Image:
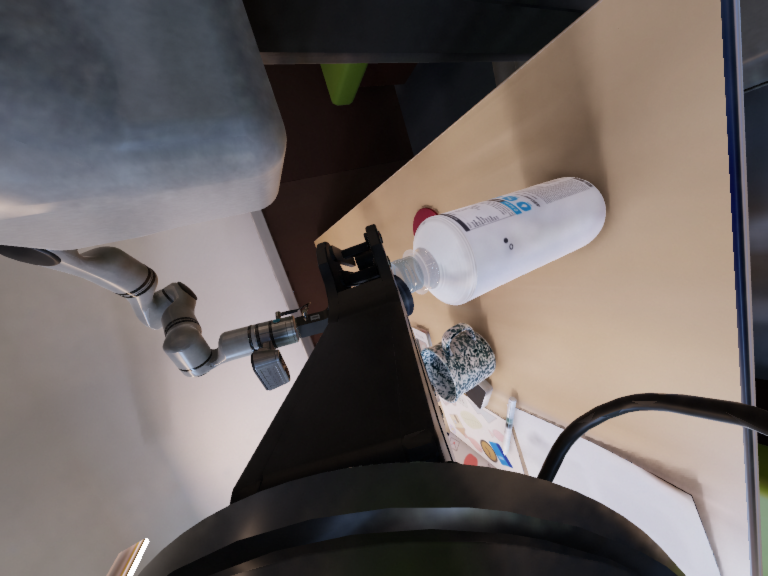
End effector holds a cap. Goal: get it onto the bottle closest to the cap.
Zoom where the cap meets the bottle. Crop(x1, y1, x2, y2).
crop(350, 250, 450, 350)
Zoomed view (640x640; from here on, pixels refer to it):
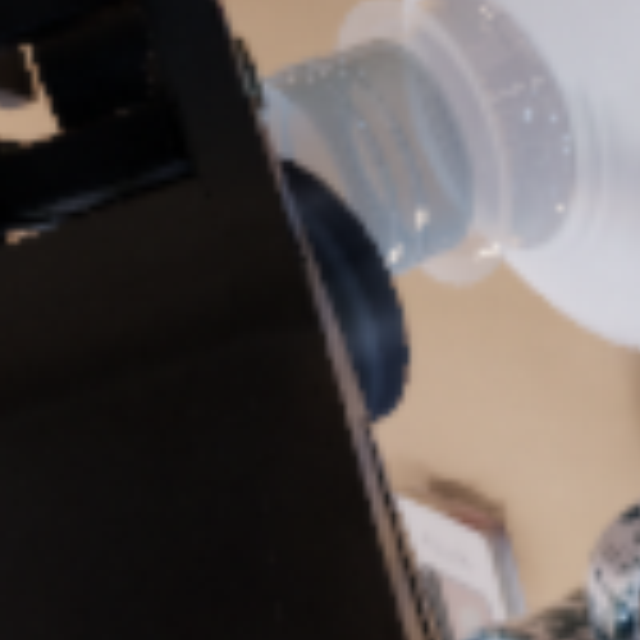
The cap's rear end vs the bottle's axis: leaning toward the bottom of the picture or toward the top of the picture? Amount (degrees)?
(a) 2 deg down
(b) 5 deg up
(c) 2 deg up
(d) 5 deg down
d
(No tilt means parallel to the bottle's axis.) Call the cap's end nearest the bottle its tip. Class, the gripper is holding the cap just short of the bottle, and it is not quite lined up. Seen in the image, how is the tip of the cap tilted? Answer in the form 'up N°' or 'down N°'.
up 5°
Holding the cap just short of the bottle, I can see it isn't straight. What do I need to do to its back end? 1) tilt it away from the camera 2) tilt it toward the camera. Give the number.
1
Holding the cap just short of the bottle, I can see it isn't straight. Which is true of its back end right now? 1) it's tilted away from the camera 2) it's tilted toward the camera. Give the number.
2
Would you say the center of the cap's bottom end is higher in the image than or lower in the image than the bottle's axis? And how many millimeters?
10.1 mm lower
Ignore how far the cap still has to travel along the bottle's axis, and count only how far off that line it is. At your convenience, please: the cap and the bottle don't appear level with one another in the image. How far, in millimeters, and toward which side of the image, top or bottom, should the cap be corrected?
Toward the top, 10.1 mm
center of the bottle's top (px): (291, 191)
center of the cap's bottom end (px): (306, 289)
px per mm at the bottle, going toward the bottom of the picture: 9.4
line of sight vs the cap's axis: 58 deg
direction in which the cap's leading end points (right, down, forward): [0.77, -0.40, 0.49]
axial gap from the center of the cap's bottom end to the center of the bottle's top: 4.4 mm
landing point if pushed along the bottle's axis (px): (342, 274)
